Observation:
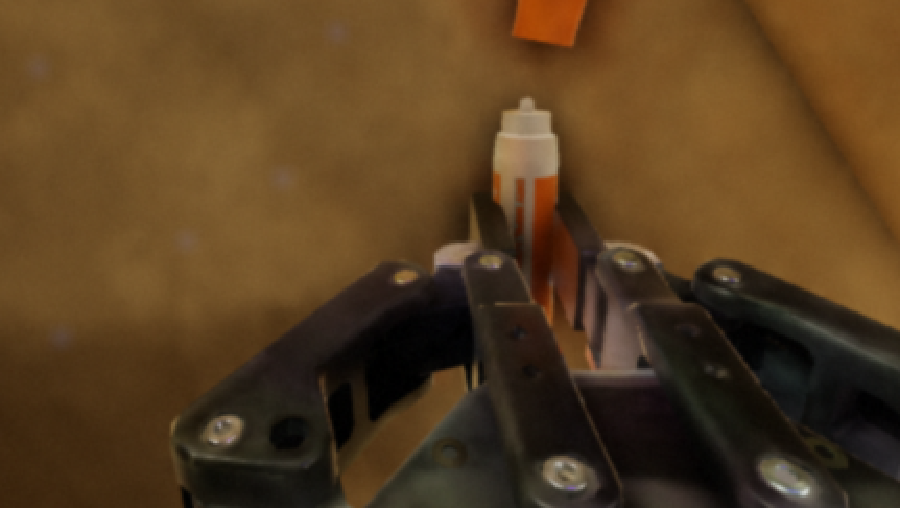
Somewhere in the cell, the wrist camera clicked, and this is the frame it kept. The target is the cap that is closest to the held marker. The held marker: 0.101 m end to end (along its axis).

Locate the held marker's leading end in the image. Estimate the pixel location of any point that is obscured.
[527, 97]
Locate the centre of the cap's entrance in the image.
[541, 41]
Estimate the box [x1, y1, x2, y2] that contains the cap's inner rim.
[515, 35, 569, 46]
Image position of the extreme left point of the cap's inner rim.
[514, 35]
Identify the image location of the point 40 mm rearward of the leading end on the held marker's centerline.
[522, 240]
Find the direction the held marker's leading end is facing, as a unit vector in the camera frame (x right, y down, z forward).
[-0.01, -0.98, -0.17]
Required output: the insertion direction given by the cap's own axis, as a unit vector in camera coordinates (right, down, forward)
[0.18, -0.96, -0.23]
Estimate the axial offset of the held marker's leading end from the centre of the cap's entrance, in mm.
15.2 mm
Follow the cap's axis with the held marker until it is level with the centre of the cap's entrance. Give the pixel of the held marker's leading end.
[540, 40]
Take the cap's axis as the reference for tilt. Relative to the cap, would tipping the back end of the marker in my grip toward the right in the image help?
No
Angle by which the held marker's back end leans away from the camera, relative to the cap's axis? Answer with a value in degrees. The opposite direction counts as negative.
-0.7
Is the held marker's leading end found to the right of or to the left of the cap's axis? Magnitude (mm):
left, 0.2 mm
